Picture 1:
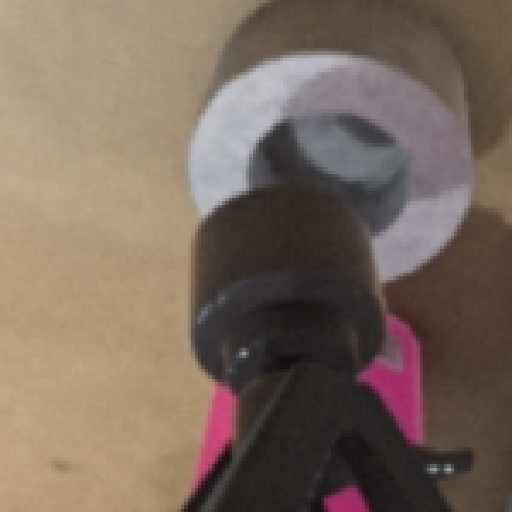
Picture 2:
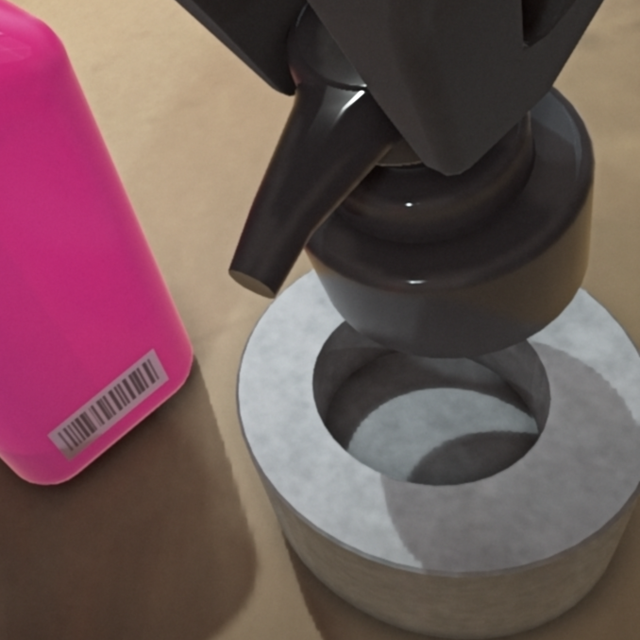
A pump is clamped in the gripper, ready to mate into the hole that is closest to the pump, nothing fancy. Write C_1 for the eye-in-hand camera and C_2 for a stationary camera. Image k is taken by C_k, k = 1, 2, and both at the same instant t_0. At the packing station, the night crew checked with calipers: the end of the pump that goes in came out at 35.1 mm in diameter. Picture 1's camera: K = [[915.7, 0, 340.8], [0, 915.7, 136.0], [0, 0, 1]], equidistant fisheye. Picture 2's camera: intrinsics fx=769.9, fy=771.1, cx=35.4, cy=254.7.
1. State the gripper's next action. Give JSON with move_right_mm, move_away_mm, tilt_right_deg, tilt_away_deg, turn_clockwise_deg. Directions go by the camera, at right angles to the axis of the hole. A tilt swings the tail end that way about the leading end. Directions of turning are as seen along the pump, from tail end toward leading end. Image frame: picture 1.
{"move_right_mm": 7.4, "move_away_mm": 1.4, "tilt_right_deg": -10, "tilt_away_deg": -3, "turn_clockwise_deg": 0}
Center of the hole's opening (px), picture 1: [328, 182]
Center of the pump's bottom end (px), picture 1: [281, 256]
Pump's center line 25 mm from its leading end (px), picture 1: [290, 355]
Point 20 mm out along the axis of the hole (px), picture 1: [322, 238]
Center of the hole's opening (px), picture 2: [423, 383]
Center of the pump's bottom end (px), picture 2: [442, 246]
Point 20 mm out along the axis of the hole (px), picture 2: [420, 319]
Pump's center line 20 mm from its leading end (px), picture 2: [425, 172]
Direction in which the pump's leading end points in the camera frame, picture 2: [0.50, 0.47, 0.73]
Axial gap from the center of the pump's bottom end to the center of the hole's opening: 29.1 mm
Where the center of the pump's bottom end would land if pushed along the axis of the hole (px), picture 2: [443, 349]
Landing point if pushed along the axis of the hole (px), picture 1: [295, 172]
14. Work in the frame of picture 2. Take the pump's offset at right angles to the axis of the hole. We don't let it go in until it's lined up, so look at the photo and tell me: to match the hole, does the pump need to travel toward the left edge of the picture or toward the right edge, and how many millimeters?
Toward the left edge, 3.2 mm
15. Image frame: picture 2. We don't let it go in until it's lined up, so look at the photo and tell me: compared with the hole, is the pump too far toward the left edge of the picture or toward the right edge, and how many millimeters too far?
Toward the right edge, 3.2 mm
